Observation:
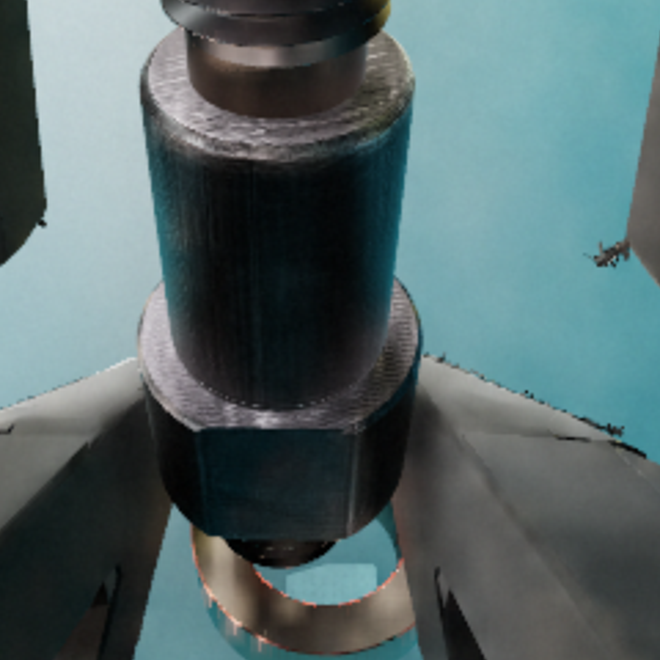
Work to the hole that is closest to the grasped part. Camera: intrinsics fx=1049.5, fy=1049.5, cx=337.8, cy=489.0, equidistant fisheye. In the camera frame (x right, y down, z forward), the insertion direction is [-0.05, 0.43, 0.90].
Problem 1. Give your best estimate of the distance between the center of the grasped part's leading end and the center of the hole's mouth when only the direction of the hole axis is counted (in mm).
2.0 mm
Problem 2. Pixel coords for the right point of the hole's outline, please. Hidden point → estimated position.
(408, 529)
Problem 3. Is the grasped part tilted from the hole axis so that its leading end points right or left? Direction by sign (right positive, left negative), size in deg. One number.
1
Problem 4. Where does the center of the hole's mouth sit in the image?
(325, 525)
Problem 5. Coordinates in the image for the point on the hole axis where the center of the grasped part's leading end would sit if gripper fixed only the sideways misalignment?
(326, 517)
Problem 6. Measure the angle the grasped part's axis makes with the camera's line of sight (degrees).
30°
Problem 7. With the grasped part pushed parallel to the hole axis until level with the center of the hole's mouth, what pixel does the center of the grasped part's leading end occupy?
(280, 526)
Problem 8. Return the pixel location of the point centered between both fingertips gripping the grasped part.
(282, 408)
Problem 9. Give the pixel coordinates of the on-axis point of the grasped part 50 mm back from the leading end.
(273, 45)
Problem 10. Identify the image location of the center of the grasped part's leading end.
(279, 517)
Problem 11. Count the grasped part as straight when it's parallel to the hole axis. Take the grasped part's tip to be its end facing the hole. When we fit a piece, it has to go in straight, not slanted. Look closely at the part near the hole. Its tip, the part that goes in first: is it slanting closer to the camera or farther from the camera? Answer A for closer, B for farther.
A
